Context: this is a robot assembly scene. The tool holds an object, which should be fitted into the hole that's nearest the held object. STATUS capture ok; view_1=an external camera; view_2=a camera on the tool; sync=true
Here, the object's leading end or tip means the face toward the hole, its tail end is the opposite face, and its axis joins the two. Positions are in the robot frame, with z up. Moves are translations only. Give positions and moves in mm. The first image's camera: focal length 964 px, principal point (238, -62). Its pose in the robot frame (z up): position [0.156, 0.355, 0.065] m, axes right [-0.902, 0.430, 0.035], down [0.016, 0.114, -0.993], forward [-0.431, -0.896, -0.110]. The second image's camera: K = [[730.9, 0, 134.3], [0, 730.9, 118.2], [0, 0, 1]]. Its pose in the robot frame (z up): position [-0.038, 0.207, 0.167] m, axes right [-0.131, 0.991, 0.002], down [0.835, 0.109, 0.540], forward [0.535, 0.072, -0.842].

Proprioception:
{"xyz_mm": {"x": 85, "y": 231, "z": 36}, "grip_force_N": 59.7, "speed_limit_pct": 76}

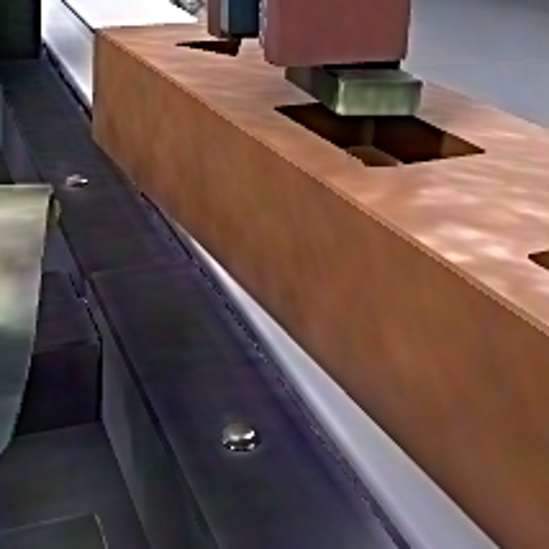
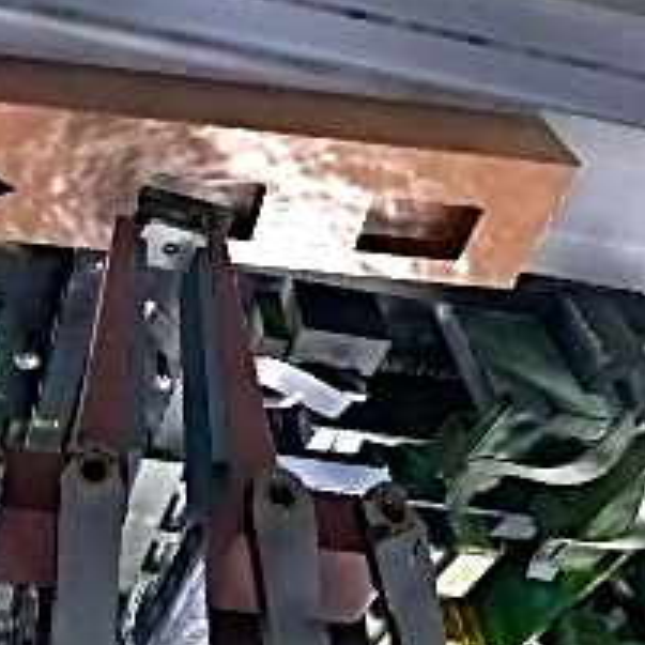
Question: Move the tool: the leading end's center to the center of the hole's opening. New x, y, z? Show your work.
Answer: Now at {"x": 85, "y": 231, "z": 36}
Move by {"x": -1, "y": 6, "z": -3}
x: 85 - 1 = 84
y: 231 + 6 = 237
z: 36 - 3 = 33
Answer: {"x": 84, "y": 237, "z": 33}
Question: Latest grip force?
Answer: 59.7 N
